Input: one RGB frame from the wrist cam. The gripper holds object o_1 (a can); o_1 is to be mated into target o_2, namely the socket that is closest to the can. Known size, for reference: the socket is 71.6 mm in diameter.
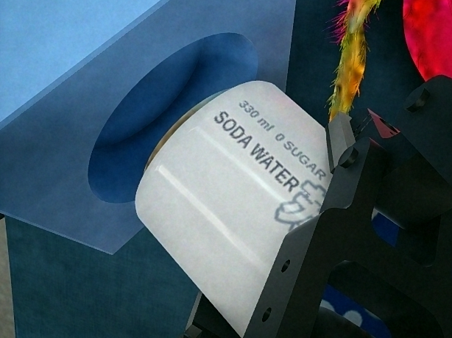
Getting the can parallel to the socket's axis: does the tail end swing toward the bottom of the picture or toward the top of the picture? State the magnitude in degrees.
Up, 1°
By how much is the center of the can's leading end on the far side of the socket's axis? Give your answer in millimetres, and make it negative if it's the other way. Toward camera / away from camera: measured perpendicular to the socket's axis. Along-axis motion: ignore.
11
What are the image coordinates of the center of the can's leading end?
(198, 142)
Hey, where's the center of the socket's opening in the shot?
(182, 126)
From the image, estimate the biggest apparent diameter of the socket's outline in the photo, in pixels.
218 px
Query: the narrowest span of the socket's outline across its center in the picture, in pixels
99 px
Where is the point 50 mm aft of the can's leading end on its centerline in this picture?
(299, 243)
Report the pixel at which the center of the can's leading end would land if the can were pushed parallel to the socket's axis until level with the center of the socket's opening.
(191, 135)
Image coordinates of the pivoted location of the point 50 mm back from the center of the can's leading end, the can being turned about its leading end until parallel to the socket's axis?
(300, 242)
